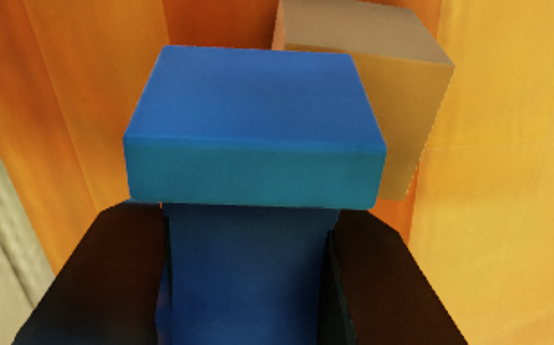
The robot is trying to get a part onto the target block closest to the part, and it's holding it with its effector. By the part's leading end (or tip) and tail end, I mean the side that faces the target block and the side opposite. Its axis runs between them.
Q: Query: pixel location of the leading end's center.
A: [250, 198]
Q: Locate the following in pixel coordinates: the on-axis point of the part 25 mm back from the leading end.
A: [248, 302]
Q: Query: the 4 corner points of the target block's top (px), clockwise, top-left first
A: [283, 39], [460, 64], [404, 204], [258, 187]
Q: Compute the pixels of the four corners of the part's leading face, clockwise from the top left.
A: [161, 42], [352, 51], [311, 306], [179, 302]
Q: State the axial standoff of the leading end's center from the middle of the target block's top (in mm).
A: 3 mm
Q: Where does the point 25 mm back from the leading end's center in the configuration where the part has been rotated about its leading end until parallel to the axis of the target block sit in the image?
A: [246, 303]
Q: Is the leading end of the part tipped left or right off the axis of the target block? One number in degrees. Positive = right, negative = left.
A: -1
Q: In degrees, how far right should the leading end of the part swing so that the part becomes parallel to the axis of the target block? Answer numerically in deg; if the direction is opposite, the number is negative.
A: 1
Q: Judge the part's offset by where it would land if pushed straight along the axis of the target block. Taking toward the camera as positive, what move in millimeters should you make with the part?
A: 11 mm
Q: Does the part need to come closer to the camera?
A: Yes.
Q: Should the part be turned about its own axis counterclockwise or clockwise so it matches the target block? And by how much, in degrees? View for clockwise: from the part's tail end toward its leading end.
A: clockwise, 5°
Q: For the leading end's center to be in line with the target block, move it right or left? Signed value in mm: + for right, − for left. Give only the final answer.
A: 20
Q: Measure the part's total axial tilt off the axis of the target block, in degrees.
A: 1°
